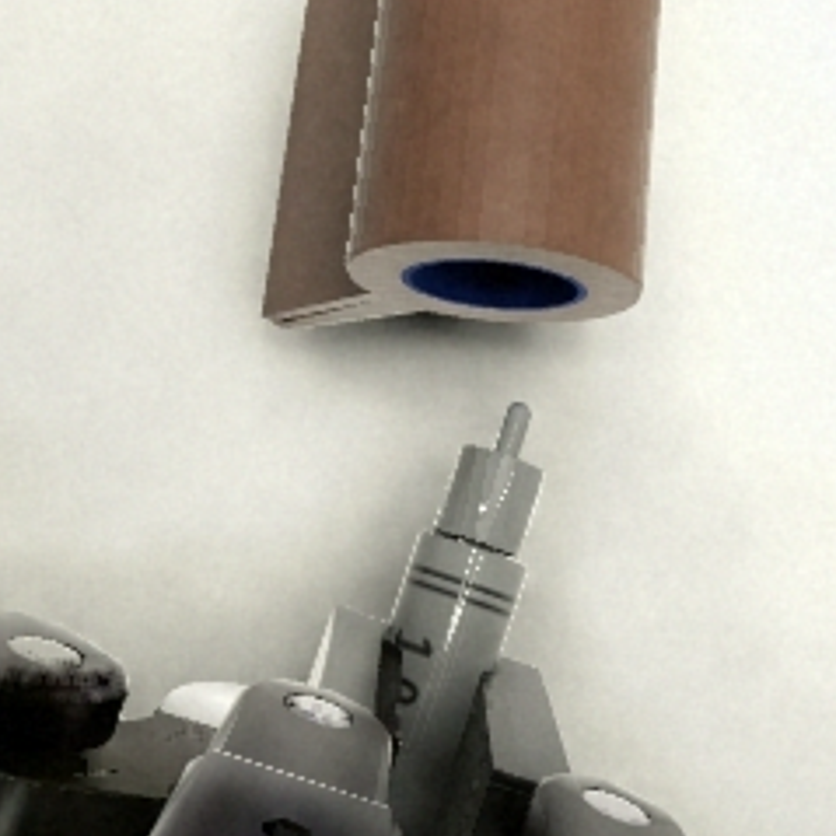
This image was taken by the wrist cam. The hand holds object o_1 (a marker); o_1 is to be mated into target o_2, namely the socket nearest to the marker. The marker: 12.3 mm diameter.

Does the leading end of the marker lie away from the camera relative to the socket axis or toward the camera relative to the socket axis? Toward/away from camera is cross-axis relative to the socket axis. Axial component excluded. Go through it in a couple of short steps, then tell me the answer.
Leading end at [522, 402], socket at [493, 286]
Gap along the axis ≈ 10.8 mm
Pushed straight in, it lands at [530, 308]
Its miss has a component of 18.2 px away from the camera
Scale that way ≈ 2.32 px/mm
Offset = 18.2 / 2.32 = 7.8 mm
=> away

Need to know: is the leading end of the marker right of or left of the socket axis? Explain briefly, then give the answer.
Leading end at [522, 402], socket at [493, 286]
Gap along the axis ≈ 10.8 mm
Pushed straight in, it lands at [530, 308]
Its miss has a component of 38.7 px right
Scale that way ≈ 9.16 px/mm
Offset = 38.7 / 9.16 = 4.2 mm
=> right

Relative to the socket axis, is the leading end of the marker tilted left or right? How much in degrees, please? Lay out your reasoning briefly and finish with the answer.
Leading end at [522, 402]
30 mm back along its center line: [432, 674]
If it were straight, that would be at [498, 688]
The difference has a component of 66.8 px left
At about 9.65 px/mm, that's 66.8 / 9.65 = 6.9 mm
Its back end leans asin(6.9 / 30) = 13° that way, so its leading end points right
=> 13° right

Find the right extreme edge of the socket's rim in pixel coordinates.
[579, 294]

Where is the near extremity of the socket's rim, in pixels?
[494, 262]

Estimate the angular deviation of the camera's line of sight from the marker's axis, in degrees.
80

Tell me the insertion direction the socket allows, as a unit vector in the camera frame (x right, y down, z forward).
[0.09, -0.96, 0.26]
